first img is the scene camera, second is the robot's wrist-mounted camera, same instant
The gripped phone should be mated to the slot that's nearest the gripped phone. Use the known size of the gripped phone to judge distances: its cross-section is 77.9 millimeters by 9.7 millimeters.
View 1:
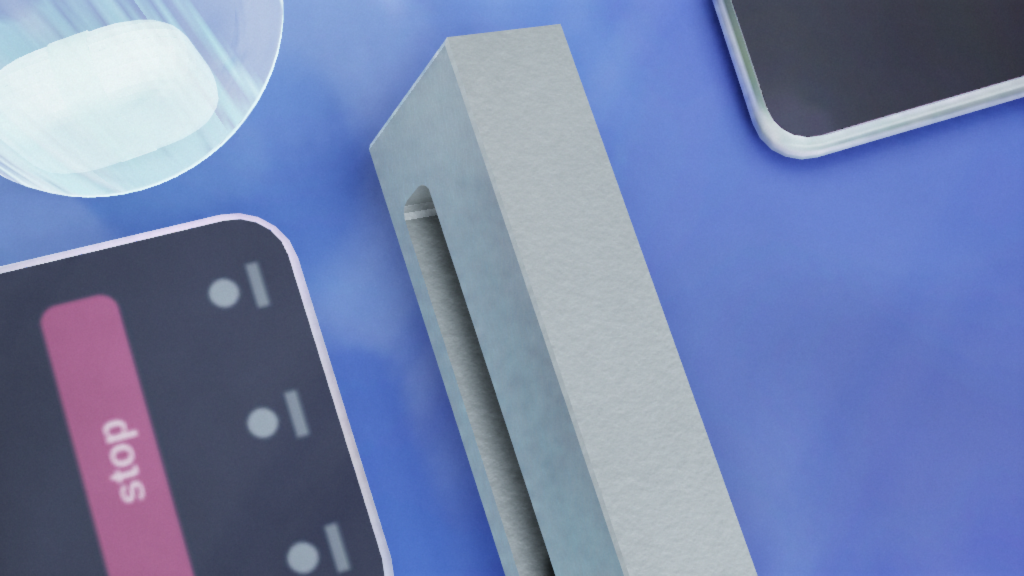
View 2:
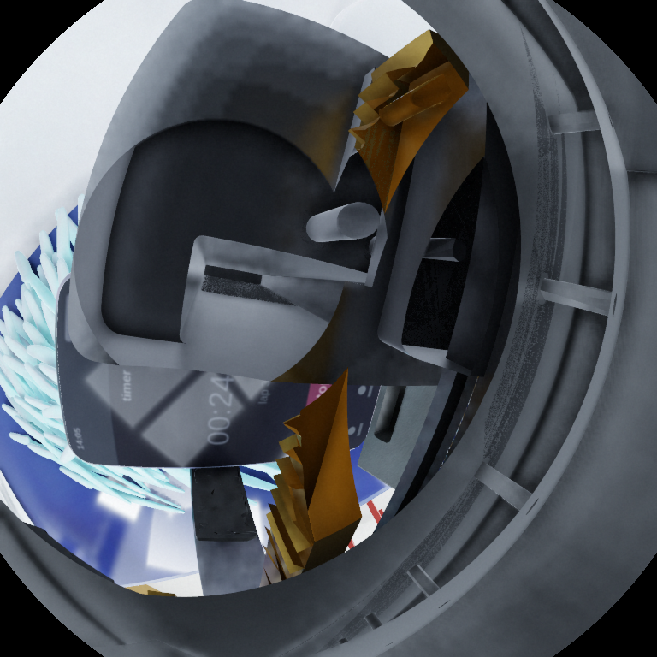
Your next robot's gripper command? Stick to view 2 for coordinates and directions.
Tilt the gripped phone's tail end 5° toward the bottom of the picture and 10° nearer to the camera, pivoting on its leading end. Shift the gripped phone 3.5 mm further from the camera. Then push it straight in.
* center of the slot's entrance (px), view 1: (478, 396)
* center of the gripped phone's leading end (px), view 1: (342, 407)
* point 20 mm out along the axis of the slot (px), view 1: (379, 419)
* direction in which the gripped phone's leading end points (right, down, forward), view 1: [0.93, -0.24, 0.29]
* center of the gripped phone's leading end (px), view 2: (376, 385)
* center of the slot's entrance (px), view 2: (397, 384)
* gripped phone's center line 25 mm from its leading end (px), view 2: (340, 386)
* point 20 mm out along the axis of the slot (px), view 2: (379, 387)
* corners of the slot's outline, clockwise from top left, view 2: (403, 319), (422, 324), (388, 444), (373, 435)
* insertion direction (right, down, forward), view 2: [0.71, 0.07, 0.70]
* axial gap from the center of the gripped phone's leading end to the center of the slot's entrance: 27.1 mm
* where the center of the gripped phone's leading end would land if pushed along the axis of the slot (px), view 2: (401, 381)
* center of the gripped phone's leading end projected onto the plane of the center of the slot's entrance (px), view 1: (478, 377)
